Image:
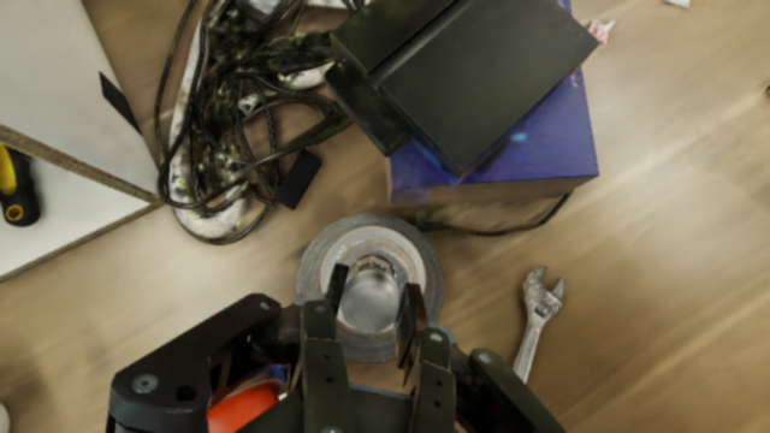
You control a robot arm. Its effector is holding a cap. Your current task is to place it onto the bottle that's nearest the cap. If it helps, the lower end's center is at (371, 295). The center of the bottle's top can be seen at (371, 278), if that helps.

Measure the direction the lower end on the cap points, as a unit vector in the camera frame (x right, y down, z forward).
[-0.03, -0.27, 0.96]
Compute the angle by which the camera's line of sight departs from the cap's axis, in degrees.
26.5
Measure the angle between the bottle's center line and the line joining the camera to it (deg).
2.2
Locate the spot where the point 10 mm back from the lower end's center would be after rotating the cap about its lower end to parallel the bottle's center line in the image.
(370, 295)
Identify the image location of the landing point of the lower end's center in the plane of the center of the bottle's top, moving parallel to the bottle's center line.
(371, 295)
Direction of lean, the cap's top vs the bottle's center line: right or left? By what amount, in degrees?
0.4 deg right
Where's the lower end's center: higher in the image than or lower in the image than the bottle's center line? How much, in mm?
8.5 mm lower
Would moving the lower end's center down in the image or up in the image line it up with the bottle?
Up
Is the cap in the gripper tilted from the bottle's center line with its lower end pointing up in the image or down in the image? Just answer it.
Up
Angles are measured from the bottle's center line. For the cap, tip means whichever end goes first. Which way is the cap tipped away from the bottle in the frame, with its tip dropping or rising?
rising
